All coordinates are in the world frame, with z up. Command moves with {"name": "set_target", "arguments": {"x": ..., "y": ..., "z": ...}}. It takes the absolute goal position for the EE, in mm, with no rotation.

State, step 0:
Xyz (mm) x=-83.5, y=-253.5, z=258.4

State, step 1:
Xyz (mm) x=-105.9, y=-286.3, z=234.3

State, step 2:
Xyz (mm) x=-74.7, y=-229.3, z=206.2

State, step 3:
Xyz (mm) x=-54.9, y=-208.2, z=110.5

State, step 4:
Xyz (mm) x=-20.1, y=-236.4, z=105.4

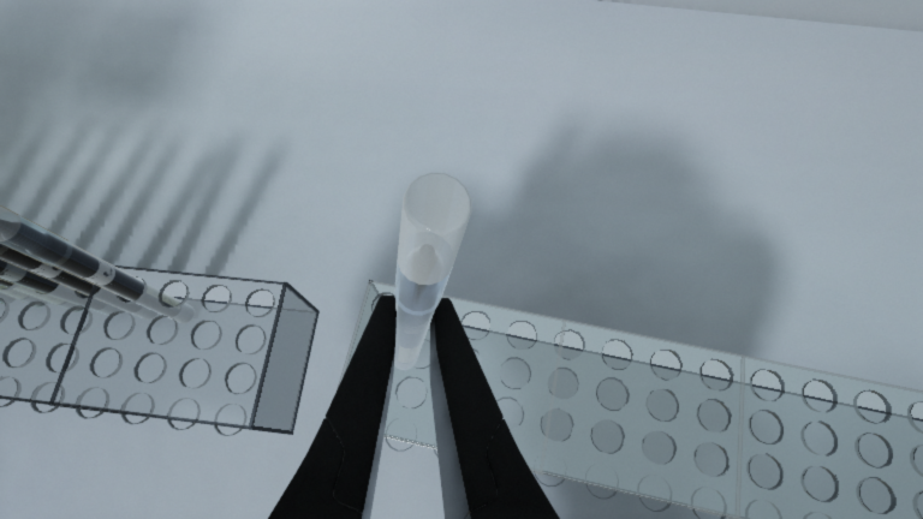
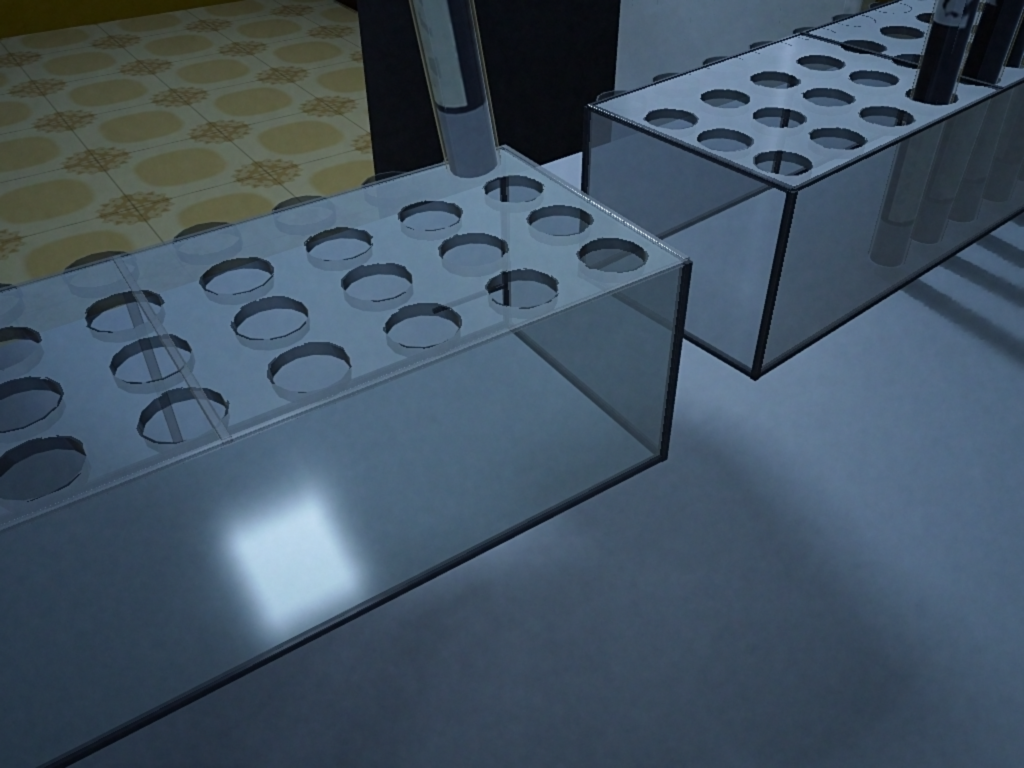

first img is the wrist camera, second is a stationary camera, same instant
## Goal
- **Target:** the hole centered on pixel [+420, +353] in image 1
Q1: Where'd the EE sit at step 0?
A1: x=-83.5, y=-253.5, z=258.4
